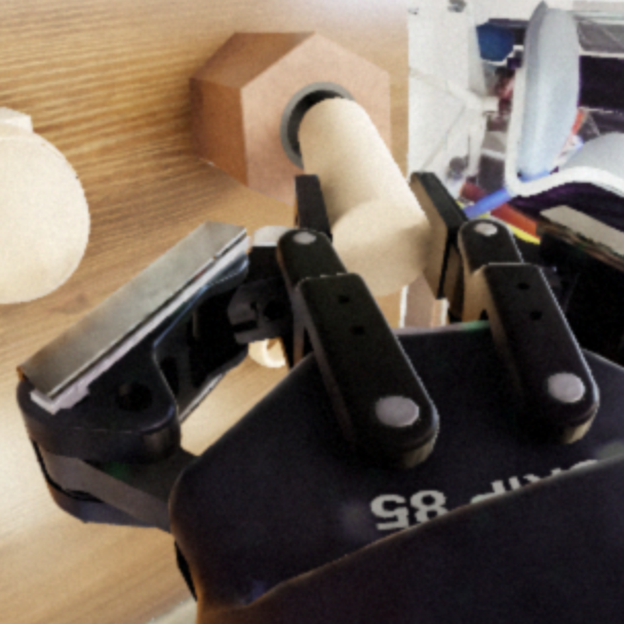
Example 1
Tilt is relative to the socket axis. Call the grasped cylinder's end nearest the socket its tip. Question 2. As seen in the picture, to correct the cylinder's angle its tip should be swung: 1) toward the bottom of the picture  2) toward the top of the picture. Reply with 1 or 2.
1
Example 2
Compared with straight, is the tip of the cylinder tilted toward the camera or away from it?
The tip is tilted 16.9° away from the camera.
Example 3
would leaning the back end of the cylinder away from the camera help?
yes
